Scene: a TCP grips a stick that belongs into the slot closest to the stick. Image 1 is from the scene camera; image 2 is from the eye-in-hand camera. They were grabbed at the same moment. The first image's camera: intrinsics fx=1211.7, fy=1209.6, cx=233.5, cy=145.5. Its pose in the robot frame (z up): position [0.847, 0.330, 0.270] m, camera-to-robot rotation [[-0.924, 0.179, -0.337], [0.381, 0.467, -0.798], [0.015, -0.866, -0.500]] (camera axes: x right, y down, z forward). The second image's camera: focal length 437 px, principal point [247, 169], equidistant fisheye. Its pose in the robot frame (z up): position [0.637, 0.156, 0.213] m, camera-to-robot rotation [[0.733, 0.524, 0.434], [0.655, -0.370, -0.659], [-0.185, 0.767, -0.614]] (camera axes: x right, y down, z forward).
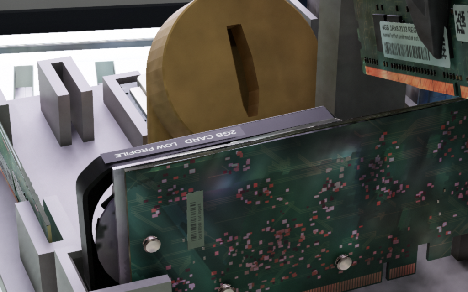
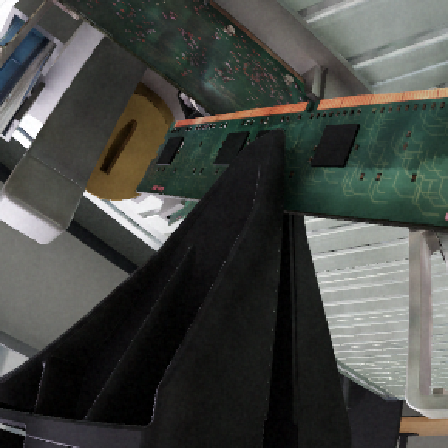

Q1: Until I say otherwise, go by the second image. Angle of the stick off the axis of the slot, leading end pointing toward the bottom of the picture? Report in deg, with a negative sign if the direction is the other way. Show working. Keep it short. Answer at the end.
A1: Leading end at [155, 156]
50 mm back along its center line: [238, 155]
If it were straight, that would be at [204, 168]
The difference has a component of 12.0 px toward the top of the picture
At about 3.63 px/mm, that's 12.0 / 3.63 = 3.3 mm
Its rear end leans asin(3.3 / 50) = 4° that way, so its leading end points toward the bottom of the picture
Answer: 4
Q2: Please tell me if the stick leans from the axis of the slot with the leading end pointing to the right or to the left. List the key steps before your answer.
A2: Leading end at [155, 156]
50 mm back along its center line: [238, 155]
If it were straight, that would be at [204, 168]
The difference has a component of 35.0 px to the right
At about 3.33 px/mm, that's 35.0 / 3.33 = 10.5 mm
Its rear end leans asin(10.5 / 50) = 12° that way, so its leading end points to the left
Answer: Left
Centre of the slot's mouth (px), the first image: [245, 70]
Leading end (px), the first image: [358, 24]
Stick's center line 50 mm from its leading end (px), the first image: [419, 31]
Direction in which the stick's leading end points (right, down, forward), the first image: [-0.23, -0.13, 0.96]
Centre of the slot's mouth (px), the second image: [118, 145]
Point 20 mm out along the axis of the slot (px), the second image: [124, 147]
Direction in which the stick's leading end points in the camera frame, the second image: [-0.63, -0.01, 0.77]
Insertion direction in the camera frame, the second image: [-0.46, -0.09, 0.88]
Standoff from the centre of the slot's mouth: 96.4 mm
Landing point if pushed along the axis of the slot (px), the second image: [113, 146]
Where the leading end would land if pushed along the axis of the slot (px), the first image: [250, 64]
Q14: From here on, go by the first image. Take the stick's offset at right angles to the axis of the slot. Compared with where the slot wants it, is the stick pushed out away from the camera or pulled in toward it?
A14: Pushed out
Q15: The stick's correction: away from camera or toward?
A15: Toward the camera.
